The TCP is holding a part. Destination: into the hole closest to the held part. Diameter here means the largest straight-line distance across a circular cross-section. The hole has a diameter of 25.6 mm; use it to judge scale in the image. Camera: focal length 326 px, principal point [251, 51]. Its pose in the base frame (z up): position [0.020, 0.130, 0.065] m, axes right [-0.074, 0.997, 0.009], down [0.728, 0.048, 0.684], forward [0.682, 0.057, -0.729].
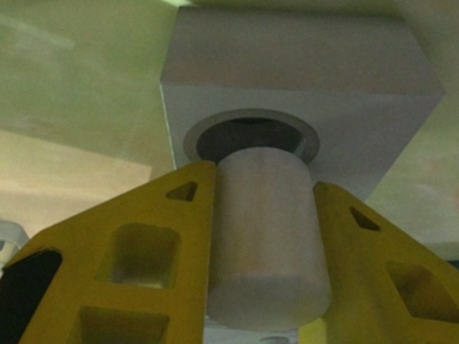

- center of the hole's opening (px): [251, 149]
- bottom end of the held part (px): [260, 181]
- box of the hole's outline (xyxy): [196, 117, 306, 175]
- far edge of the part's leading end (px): [261, 209]
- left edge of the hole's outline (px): [196, 150]
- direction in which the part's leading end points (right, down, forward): [-0.01, -0.53, 0.85]
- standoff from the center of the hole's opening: 3.1 mm
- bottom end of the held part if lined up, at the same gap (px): [251, 162]
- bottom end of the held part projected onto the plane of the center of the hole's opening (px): [260, 168]
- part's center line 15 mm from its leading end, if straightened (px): [263, 250]
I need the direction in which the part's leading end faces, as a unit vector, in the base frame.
[0.19, 0.02, -0.98]
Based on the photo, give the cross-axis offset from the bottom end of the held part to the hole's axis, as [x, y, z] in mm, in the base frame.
[-9.2, -3.0, 0.0]
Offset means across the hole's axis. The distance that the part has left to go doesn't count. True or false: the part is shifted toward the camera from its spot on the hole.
False
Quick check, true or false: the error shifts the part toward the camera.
False
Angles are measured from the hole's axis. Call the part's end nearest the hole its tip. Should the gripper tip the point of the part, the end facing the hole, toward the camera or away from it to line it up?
Toward the camera
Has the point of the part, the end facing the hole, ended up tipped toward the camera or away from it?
Away from it
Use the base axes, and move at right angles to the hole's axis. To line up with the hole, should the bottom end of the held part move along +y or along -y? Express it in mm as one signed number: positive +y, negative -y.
-3.0
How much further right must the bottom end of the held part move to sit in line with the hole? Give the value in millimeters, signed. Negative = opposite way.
-2.1
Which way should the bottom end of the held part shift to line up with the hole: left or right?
left
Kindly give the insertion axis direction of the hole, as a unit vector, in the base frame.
[0.00, 0.00, -1.00]
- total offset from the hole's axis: 9.7 mm
